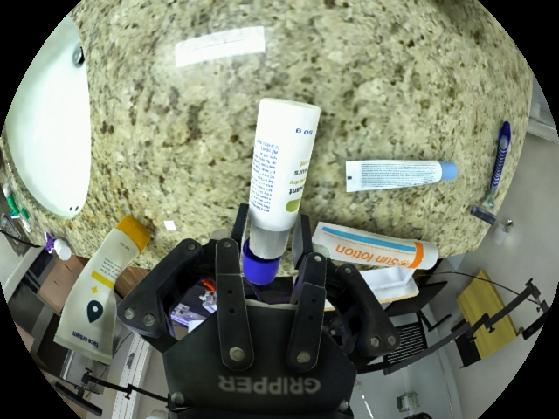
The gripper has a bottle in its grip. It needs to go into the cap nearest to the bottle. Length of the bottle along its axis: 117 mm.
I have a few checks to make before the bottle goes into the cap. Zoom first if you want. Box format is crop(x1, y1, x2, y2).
crop(160, 140, 340, 320)
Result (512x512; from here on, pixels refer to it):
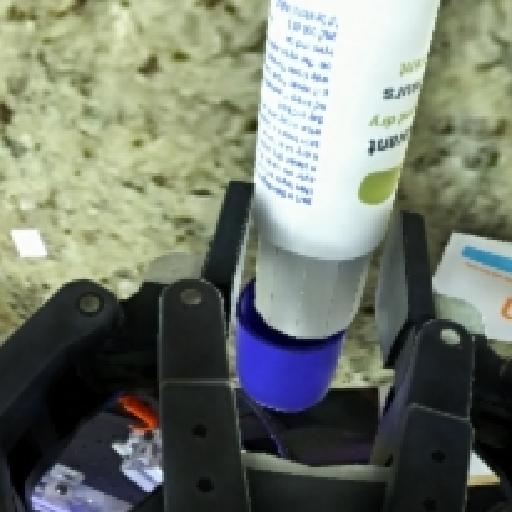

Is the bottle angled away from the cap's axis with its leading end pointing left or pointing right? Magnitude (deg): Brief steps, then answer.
Leading end at [306, 298]
50 mm back along its center line: [328, 163]
If it were straight, that would be at [330, 161]
The difference has a component of 1.6 px left
At about 3.92 px/mm, that's 1.6 / 3.92 = 0.4 mm
Its tail end leans asin(0.4 / 50) = 0° that way
Answer: 0°

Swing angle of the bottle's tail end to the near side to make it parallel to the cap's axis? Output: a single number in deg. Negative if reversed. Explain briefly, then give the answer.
If it were straight, the bottle would be seen about 45° from end-on
It's seen about 44° from end-on
Its tail end leans 45 - 44 = 1° to the near side, so its leading end points to the far side
Answer: -1

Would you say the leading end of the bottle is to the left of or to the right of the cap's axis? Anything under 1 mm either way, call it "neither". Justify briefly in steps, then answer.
Leading end at [306, 298], cap at [294, 307]
Gap along the axis ≈ 7.2 mm
Pushed straight in, it lands at [303, 314]
Its miss has a component of 10.2 px right
Scale that way ≈ 3.14 px/mm
Offset = 10.2 / 3.14 = 3.2 mm
Answer: Right
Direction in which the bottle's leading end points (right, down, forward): [-0.15, 0.80, 0.58]
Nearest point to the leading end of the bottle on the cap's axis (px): [296, 291]
